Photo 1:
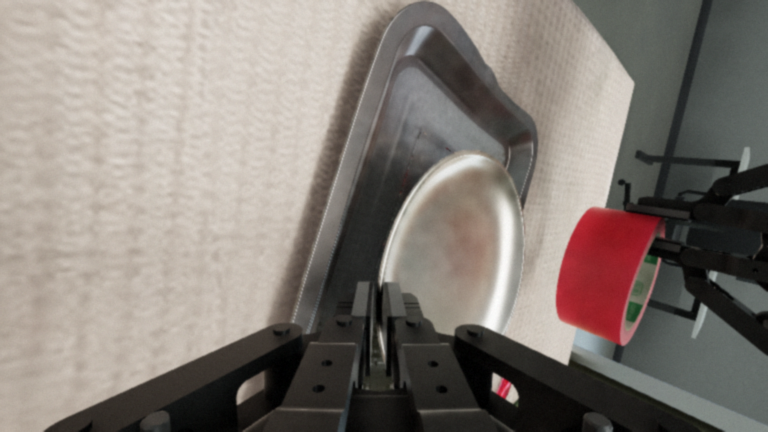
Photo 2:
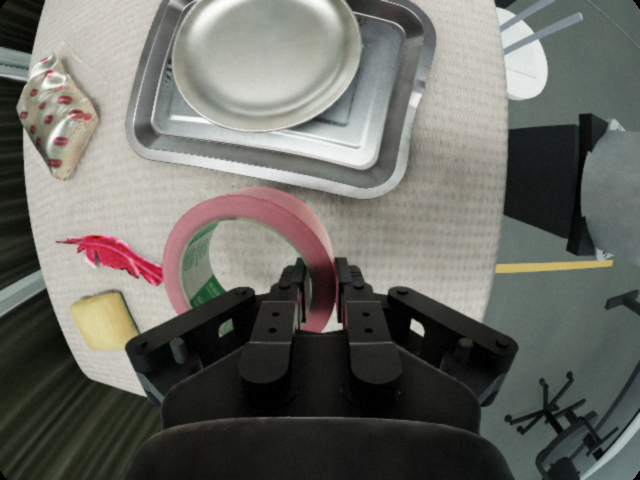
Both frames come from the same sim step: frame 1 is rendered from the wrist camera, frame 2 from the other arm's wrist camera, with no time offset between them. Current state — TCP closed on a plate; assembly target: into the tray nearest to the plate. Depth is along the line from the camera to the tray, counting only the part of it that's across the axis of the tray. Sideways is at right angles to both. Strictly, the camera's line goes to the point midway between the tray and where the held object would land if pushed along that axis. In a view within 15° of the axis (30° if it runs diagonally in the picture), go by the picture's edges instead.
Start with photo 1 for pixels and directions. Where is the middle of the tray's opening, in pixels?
[435, 264]

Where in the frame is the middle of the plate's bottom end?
[450, 270]

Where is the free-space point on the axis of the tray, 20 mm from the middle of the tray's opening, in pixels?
[461, 274]

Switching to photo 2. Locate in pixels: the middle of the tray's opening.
[266, 62]

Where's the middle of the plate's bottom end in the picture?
[265, 47]

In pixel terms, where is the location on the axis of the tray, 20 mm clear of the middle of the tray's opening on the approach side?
[261, 54]

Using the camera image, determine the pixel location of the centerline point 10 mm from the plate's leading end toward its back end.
[263, 41]

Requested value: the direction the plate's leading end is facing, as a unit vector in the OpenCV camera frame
[-0.08, -0.28, 0.96]

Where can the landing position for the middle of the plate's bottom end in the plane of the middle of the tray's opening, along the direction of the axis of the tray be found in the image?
[269, 54]

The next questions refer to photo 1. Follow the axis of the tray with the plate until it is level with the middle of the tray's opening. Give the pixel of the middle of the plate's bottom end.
[428, 262]

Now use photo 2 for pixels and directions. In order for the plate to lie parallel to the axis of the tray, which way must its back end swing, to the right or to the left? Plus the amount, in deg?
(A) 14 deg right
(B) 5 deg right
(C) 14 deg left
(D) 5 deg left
D

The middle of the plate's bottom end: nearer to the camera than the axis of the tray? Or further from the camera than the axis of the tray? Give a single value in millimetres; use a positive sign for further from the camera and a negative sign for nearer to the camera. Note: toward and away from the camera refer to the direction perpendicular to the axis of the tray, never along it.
6

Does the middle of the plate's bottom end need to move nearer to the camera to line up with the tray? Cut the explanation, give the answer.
Yes

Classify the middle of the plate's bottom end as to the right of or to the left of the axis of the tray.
Right

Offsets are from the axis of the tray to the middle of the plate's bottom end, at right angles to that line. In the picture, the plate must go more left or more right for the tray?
More left

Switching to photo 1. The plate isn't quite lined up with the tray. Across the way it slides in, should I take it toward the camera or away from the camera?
away
